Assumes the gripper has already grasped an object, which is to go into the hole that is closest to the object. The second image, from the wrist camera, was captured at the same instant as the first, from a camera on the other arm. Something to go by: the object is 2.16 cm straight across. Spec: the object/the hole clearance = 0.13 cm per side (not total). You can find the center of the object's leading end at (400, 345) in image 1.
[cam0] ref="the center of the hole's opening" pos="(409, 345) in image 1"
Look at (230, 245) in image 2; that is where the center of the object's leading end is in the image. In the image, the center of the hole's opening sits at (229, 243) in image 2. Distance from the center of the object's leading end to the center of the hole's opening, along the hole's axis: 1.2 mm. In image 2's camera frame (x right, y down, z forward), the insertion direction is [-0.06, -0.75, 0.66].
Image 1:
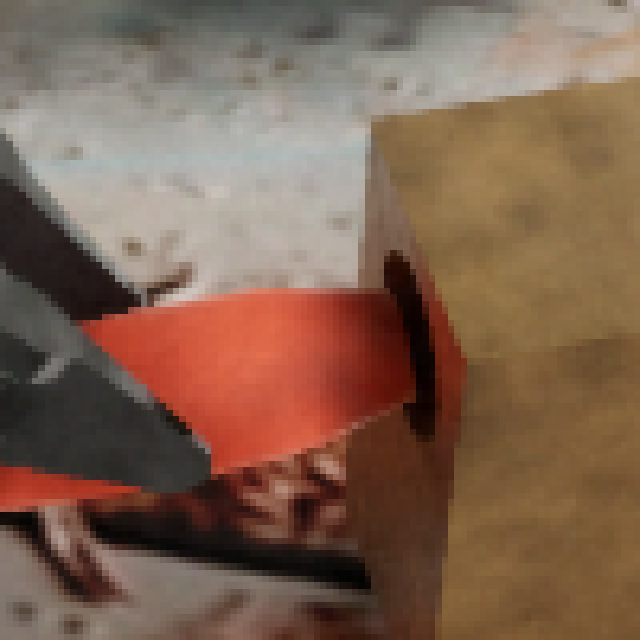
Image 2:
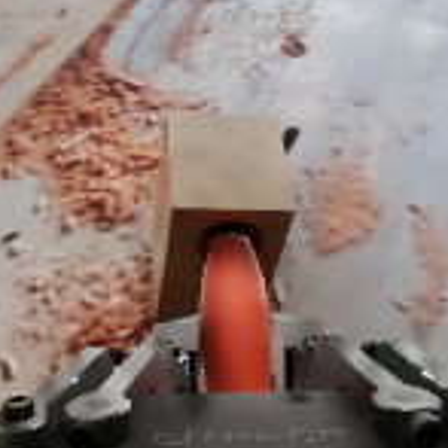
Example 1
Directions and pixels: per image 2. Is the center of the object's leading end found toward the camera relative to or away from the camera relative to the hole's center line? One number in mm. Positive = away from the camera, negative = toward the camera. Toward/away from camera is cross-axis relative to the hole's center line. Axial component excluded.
-0.4

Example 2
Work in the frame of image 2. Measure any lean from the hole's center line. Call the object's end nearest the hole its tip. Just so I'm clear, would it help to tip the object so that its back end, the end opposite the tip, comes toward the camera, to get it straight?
Yes

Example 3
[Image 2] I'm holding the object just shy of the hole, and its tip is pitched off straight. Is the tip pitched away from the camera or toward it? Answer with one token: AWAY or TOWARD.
TOWARD

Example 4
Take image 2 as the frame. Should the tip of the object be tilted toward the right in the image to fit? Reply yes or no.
no

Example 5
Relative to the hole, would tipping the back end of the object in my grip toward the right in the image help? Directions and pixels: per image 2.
Yes
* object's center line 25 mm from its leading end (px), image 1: (202, 386)
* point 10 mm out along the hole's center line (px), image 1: (331, 359)
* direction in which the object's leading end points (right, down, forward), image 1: [0.98, -0.20, 0.09]
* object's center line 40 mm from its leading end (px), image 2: (236, 353)
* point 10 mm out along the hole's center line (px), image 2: (232, 266)
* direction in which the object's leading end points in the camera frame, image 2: [-0.01, -0.81, 0.58]
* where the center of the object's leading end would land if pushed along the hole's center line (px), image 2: (230, 242)
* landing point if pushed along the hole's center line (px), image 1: (409, 343)
